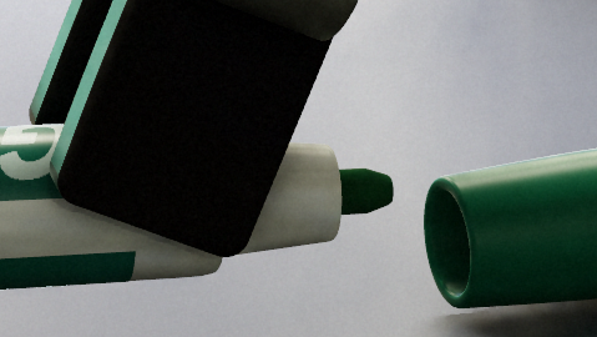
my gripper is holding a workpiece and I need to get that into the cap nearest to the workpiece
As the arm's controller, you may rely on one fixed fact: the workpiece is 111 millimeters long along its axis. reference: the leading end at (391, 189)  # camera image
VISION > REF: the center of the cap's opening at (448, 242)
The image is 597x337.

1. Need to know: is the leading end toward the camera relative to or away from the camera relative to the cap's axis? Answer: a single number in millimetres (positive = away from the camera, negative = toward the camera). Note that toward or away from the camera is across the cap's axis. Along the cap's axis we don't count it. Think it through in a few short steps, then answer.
Leading end at (391, 189), cap at (448, 242)
Gap along the axis ≈ 8.4 mm
Pushed straight in, it lands at (459, 180)
Its miss has a component of 19.2 px toward the camera
Scale that way ≈ 2.96 px/mm
Offset = 19.2 / 2.96 = 6.5 mm
=> -6.5

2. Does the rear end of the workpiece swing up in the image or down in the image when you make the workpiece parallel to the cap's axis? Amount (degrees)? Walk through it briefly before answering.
Leading end at (391, 189)
30 mm back along its center line: (130, 202)
If it were straight, that would be at (136, 225)
The difference has a component of 23.9 px up in the image
At about 9.05 px/mm, that's 23.9 / 9.05 = 2.6 mm
Its rear end leans asin(2.6 / 30) = 5° that way, so its leading end points down in the image
=> 5° down

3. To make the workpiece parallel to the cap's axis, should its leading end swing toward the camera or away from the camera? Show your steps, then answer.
Leading end at (391, 189)
30 mm back along its center line: (130, 202)
If it were straight, that would be at (136, 225)
The difference has a component of 4.6 px away from the camera
At about 2.07 px/mm, that's 4.6 / 2.07 = 2.2 mm
Its rear end leans asin(2.2 / 30) = 4° that way, so its leading end points toward the camera
=> away

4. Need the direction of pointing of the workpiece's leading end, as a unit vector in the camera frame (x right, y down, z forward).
[0.96, -0.06, 0.28]

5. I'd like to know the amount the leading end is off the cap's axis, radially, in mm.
9.6

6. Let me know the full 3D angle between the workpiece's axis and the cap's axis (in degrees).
7
